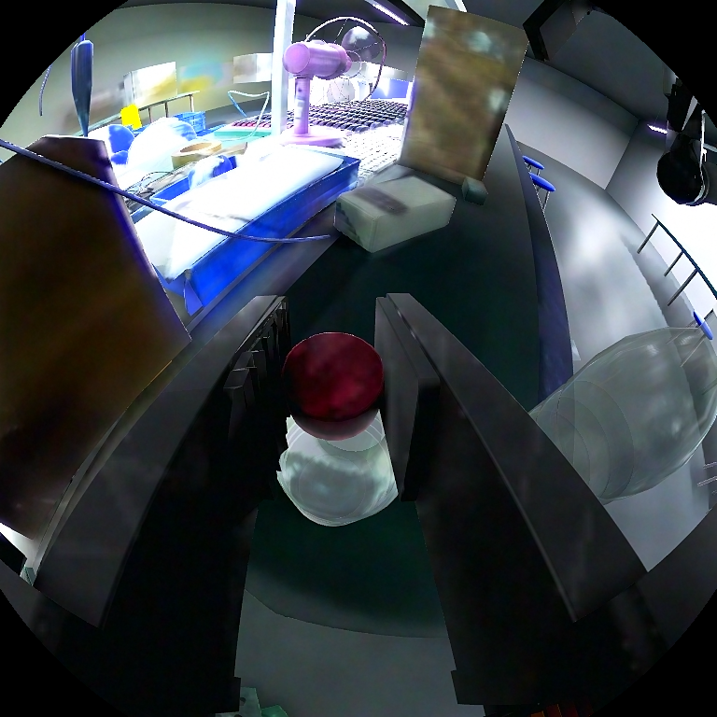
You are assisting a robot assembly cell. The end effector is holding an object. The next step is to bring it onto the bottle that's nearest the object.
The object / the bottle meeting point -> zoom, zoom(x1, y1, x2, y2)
zoom(280, 310, 480, 510)
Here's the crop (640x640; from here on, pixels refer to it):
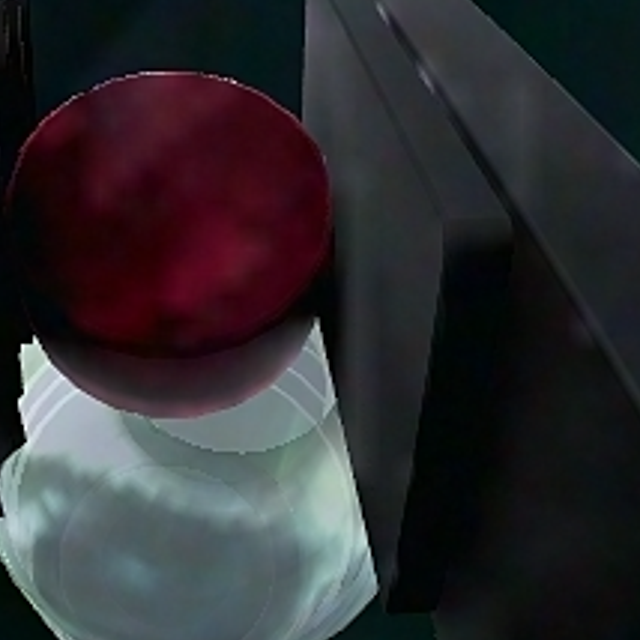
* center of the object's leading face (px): (172, 282)
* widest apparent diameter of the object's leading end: 294 px
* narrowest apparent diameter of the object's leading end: 260 px
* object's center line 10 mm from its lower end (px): (170, 223)
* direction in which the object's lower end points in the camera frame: [-0.05, 0.57, 0.82]
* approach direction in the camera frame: [-0.12, 0.56, 0.82]
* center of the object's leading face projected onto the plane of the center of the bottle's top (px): (168, 316)
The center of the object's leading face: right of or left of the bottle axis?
left
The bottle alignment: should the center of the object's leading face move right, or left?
right
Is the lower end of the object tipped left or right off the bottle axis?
right
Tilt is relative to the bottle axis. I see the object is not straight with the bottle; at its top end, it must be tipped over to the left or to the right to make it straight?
It must be tipped to the right.
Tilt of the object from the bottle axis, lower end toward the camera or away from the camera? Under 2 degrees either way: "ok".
ok
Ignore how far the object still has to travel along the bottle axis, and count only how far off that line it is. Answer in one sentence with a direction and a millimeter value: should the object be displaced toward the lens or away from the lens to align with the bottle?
It should be displaced 0.9 mm toward the lens.
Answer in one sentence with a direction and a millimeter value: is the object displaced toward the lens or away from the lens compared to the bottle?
It is displaced 0.9 mm away from the lens.
